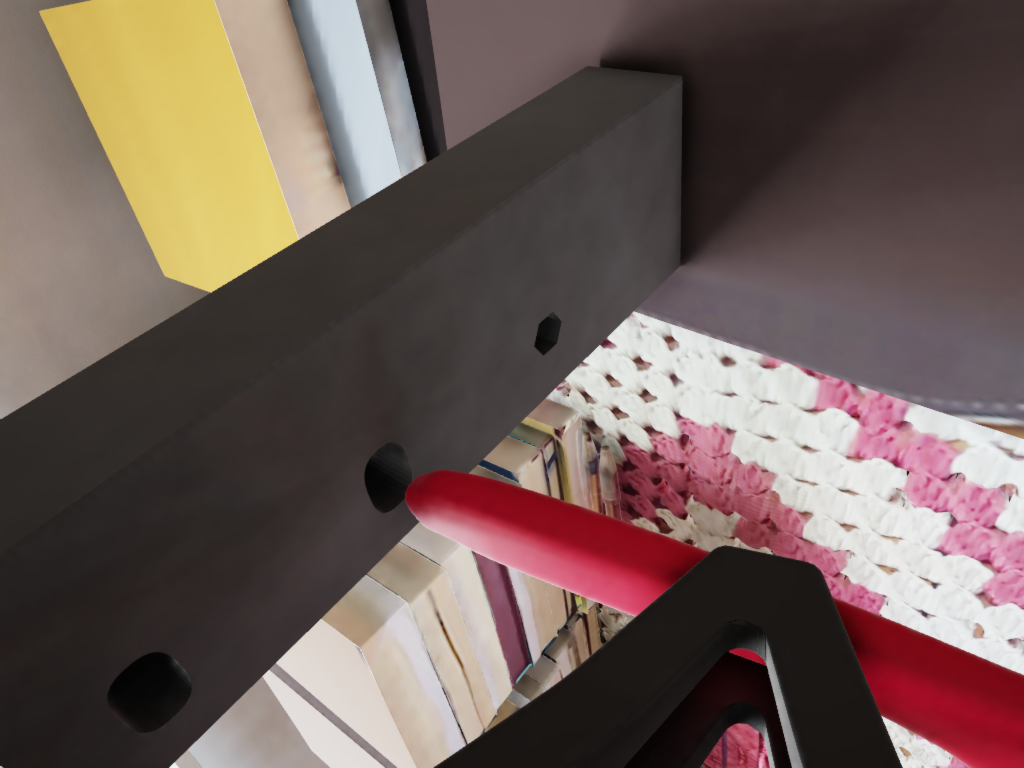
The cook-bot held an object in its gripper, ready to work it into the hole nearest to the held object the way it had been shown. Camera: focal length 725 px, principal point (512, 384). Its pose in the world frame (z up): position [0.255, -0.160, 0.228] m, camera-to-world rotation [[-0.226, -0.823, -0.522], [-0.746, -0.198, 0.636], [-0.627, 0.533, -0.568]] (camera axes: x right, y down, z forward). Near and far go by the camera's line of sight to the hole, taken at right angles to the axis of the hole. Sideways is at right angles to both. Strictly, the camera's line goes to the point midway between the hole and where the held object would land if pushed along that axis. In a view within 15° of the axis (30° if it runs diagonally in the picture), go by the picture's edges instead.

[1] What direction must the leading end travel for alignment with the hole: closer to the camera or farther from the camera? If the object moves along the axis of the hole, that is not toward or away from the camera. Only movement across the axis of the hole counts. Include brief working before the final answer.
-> Leading end at (412, 489), hole at (389, 477)
Gap along the axis ≈ 9.6 mm
Pushed straight in, it lands at (380, 471)
Its miss has a component of 10.7 px closer to the camera
Scale that way ≈ 3.0 px/mm
Offset = 10.7 / 3.0 = 3.6 mm
Final answer: farther

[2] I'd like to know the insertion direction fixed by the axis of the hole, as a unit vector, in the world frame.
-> [0.16, 0.99, 0.00]

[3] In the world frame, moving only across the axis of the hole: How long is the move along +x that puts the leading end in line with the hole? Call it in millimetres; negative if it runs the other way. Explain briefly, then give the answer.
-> Move down in the image ≈ 0.3 mm, along [-0.49, 0.08, 0.87]
Move farther from the camera ≈ 3.6 mm, along [-0.86, 0.14, -0.49]
x: 0.3 × -0.49 + 3.6 × -0.86 = -3.2 mm
Final answer: -3.2

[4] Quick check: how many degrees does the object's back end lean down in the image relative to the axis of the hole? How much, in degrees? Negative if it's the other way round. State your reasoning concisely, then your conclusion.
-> Leading end at (412, 489)
50 mm back along its center line: (638, 576)
If it were straight, that would be at (627, 614)
The difference has a component of 38.3 px up in the image
At about 6.25 px/mm, that's 38.3 / 6.25 = 6.1 mm
Its back end leans asin(6.1 / 50) = 7° that way, so its leading end points down in the image
Final answer: -7

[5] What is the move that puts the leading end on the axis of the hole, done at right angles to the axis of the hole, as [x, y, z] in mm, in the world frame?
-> [-3.2, 0.5, -1.5]

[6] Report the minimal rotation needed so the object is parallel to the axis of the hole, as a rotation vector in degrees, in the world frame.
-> [-5, 1, -6]
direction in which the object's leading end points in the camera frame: [-0.81, -0.20, 0.55]
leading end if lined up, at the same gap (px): (420, 496)
